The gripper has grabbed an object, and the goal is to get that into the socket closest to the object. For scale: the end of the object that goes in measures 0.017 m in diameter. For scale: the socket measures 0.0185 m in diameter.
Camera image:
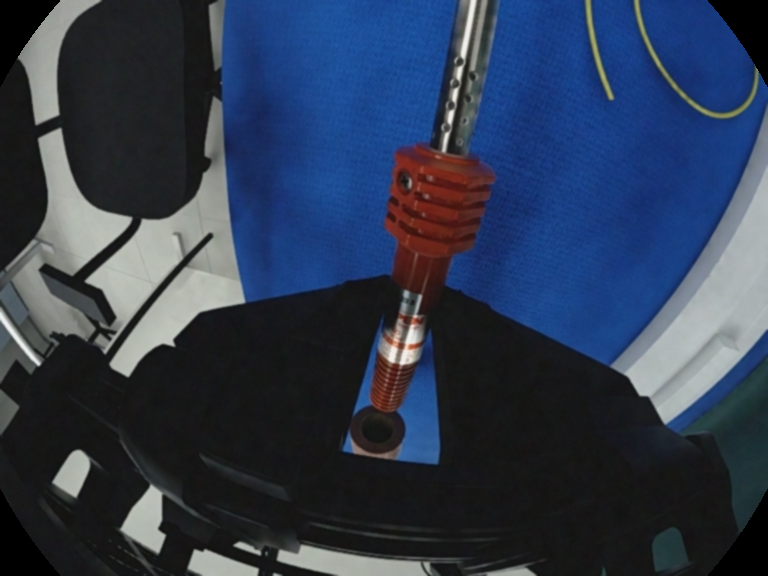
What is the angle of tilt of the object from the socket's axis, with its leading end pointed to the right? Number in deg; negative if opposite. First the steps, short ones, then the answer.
Leading end at (386, 397)
50 mm back along its center line: (405, 327)
If it were straight, that would be at (392, 329)
The difference has a component of 13.2 px to the right
At about 2.8 px/mm, that's 13.2 / 2.8 = 4.7 mm
Its back end leans asin(4.7 / 50) = 5° that way, so its leading end points to the left
=> -5
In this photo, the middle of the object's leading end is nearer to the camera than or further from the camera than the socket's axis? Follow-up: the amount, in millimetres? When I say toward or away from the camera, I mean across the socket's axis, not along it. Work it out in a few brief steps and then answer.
Leading end at (386, 397), socket at (377, 428)
Gap along the axis ≈ 33.8 mm
Pushed straight in, it lands at (384, 424)
Its miss has a component of 4.2 px further from the camera
Scale that way ≈ 1.55 px/mm
Offset = 4.2 / 1.55 = 2.7 mm
=> 2.7 mm further
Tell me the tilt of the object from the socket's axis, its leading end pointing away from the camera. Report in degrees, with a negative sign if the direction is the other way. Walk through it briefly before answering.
If it were straight, the object would be seen about 29° from end-on
It's seen about 31° from end-on
Its back end leans 31 - 29 = 2° further from the camera, so its leading end points nearer to the camera
=> -2
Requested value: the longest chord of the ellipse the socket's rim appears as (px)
32
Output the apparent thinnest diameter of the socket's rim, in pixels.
29
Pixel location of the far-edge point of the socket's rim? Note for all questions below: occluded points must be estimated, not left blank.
(378, 414)
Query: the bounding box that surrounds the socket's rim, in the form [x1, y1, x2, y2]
[361, 414, 393, 443]
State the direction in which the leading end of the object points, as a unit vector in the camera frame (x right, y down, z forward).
[-0.13, 0.77, 0.62]
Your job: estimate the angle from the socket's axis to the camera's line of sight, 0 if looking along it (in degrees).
23
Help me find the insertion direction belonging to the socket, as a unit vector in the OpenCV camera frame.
[-0.03, 0.76, 0.65]
